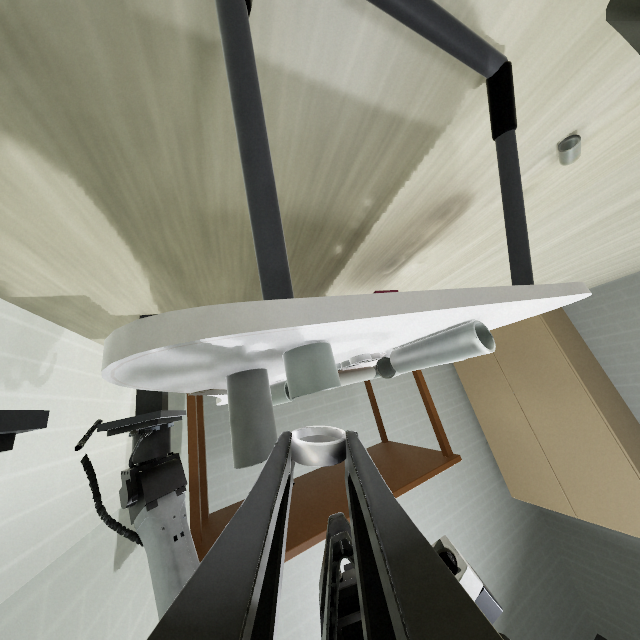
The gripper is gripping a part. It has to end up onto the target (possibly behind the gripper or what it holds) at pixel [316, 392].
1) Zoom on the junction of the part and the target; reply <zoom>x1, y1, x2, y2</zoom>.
<zoom>250, 370, 370, 490</zoom>
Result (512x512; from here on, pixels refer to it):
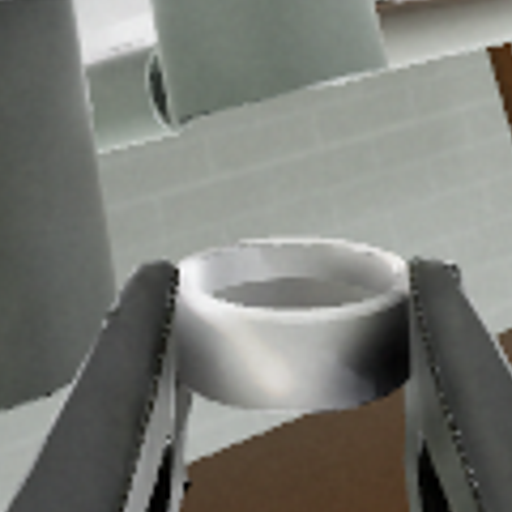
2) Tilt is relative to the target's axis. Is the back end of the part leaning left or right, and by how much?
Left, 13°
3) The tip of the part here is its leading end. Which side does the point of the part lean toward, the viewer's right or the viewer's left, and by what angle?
The viewer's right, 13°
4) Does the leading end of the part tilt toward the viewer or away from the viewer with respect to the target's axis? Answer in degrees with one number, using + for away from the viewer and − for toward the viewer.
-7
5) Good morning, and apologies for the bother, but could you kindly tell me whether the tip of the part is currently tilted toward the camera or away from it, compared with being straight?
Toward
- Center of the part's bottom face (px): [293, 271]
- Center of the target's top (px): [282, 95]
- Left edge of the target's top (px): [170, 123]
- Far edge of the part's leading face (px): [290, 236]
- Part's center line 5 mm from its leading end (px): [293, 324]
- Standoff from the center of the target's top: 17 mm
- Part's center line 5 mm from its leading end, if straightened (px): [304, 324]
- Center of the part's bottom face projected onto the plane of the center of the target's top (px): [257, 102]
